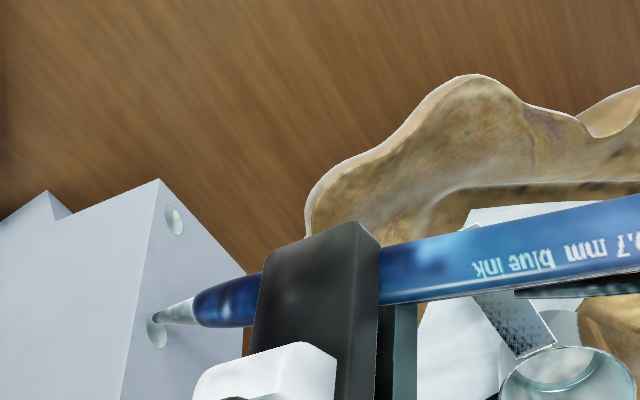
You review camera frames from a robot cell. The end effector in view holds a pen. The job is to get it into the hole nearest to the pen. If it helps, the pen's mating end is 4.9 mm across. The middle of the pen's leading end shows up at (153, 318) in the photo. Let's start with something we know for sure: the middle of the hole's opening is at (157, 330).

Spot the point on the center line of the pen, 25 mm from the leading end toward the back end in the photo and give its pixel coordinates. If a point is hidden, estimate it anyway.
(231, 305)

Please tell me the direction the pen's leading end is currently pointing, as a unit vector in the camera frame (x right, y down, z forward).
[-0.78, 0.21, 0.60]

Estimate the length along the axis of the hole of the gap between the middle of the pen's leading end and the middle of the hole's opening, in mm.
0.4

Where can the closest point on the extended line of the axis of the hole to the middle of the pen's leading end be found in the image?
(158, 330)

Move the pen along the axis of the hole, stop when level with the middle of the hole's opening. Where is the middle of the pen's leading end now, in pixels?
(152, 319)

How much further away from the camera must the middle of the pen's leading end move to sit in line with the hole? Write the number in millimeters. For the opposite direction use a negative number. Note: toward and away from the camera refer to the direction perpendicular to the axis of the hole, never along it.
0.5

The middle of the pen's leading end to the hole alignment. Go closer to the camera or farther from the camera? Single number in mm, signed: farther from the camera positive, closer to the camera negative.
0.5

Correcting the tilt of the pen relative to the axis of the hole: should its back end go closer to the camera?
no

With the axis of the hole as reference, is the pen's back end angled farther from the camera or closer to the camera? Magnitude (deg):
19 deg closer

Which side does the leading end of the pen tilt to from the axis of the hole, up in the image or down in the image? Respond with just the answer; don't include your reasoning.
up

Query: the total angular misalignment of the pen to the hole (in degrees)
20
